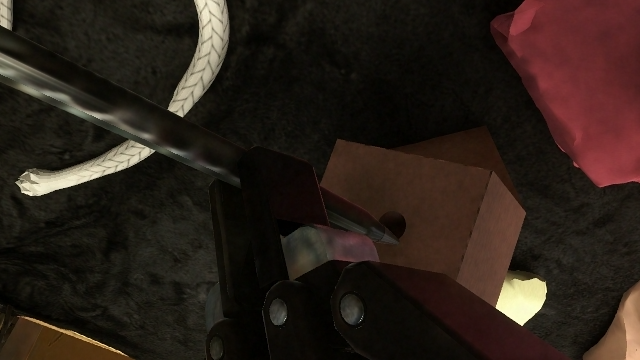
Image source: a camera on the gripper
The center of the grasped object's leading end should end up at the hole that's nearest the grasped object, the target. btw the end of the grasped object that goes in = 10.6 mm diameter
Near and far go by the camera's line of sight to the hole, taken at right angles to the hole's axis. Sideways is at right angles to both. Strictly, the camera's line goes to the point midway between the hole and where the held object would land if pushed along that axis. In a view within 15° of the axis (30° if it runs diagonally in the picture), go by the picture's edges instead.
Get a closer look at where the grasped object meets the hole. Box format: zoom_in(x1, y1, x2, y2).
zoom_in(290, 160, 490, 360)
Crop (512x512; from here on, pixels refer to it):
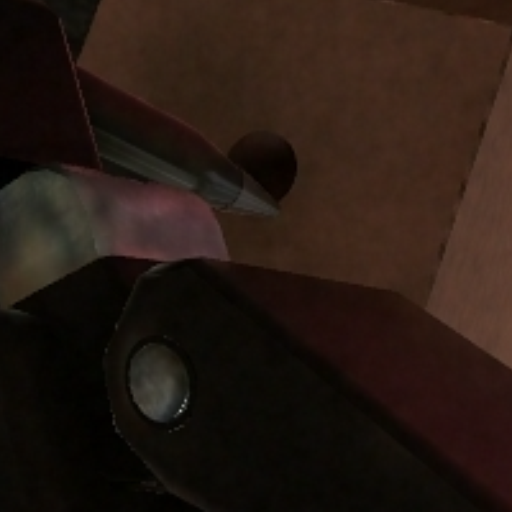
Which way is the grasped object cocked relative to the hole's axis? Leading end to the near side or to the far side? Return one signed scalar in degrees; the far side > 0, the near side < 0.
-17.9
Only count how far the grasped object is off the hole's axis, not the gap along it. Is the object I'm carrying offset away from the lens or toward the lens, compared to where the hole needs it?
It's offset toward the lens.
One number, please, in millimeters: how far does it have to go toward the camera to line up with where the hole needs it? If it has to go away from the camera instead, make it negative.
-13.0 mm
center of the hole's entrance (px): (259, 169)
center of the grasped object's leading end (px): (274, 209)
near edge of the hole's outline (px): (292, 185)
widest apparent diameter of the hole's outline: 81 px
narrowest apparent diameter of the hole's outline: 72 px
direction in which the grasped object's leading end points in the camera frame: [0.74, 0.38, 0.56]
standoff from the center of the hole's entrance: 15.7 mm
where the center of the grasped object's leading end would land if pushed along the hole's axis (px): (319, 231)
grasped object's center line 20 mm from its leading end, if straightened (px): (205, 176)
